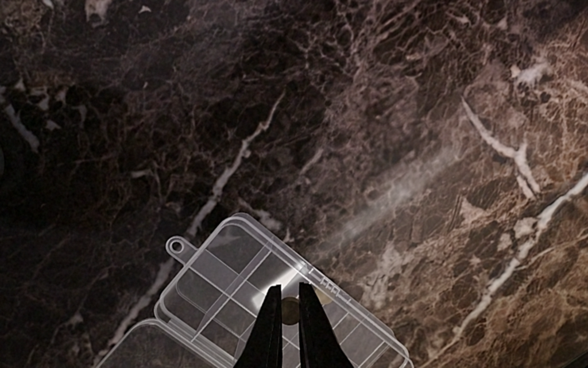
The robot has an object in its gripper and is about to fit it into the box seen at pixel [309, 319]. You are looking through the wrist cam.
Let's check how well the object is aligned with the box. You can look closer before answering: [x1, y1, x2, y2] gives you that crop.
[170, 148, 390, 368]
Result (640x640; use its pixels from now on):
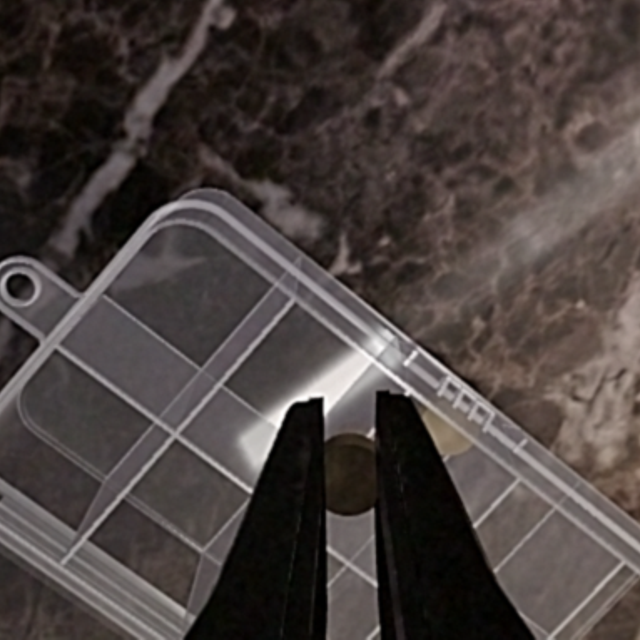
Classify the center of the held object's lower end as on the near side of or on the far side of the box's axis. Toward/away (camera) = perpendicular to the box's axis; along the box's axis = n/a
near side
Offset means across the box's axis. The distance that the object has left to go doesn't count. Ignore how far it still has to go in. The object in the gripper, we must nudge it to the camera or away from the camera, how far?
Away from the camera, 11 mm.
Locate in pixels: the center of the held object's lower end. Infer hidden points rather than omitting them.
(349, 461)
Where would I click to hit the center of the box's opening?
(406, 499)
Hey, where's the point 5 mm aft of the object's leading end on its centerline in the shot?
(349, 484)
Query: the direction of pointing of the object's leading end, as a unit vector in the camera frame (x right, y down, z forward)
[-0.03, -0.11, 0.99]
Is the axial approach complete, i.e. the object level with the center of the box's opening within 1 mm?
no
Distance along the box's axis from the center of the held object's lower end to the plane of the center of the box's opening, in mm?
4 mm
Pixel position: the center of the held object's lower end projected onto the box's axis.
(408, 518)
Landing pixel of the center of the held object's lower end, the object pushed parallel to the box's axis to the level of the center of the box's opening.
(348, 444)
